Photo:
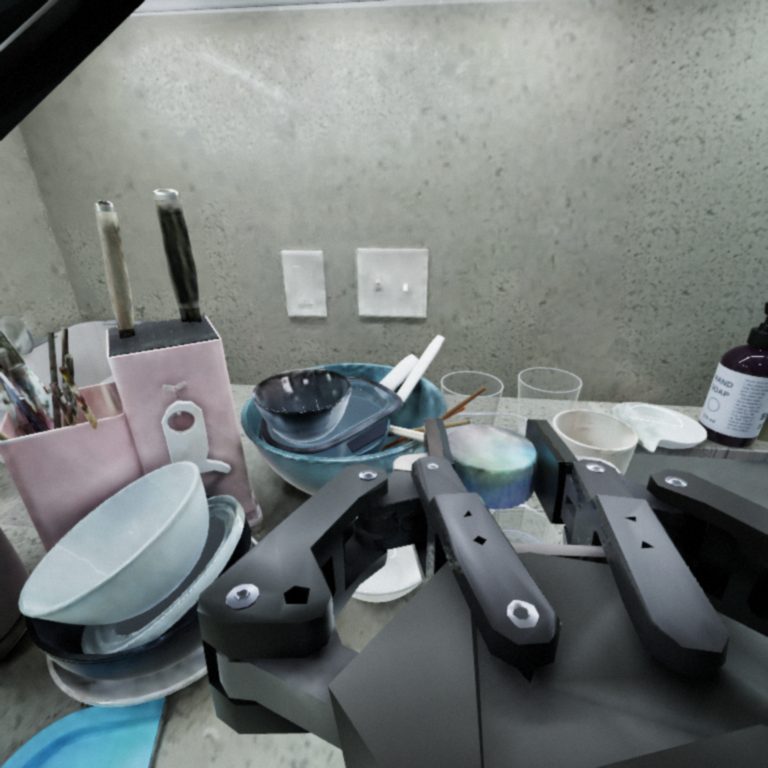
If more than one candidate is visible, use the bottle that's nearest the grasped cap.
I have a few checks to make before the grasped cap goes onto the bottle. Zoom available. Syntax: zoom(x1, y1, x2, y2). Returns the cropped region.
zoom(340, 390, 620, 670)
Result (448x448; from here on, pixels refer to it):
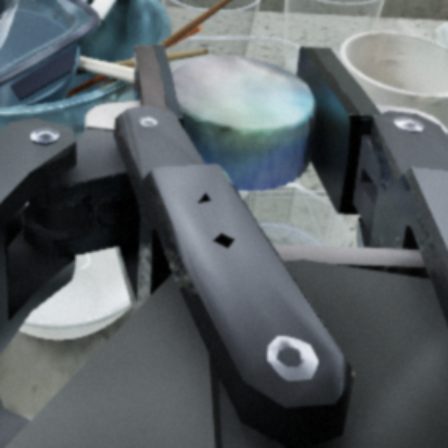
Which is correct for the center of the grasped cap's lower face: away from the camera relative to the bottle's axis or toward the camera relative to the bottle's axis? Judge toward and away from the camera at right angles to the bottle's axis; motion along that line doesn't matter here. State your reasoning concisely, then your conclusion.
Bottom at [234, 145], bottle at [288, 221]
Gap along the axis ≈ 17.1 mm
Pushed straight on, it lands at [227, 201]
Its miss has a component of 6.3 px away from the camera
Scale that way ≈ 2.89 px/mm
Offset = 6.3 / 2.89 = 2.2 mm
So: away
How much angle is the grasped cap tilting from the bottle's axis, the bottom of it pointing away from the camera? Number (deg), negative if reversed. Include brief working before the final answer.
Bottom at [234, 145]
10 mm back along its center line: [238, 108]
If it were straight, that would be at [238, 109]
The difference has a component of 1.4 px away from the camera
At about 2.52 px/mm, that's 1.4 / 2.52 = 0.6 mm
Its tail end leans asin(0.6 / 10) = 3° that way, so its bottom points toward the camera
So: -3
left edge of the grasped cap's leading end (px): [162, 131]
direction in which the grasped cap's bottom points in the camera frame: [0.00, 0.92, 0.38]
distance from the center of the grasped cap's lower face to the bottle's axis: 14.7 mm
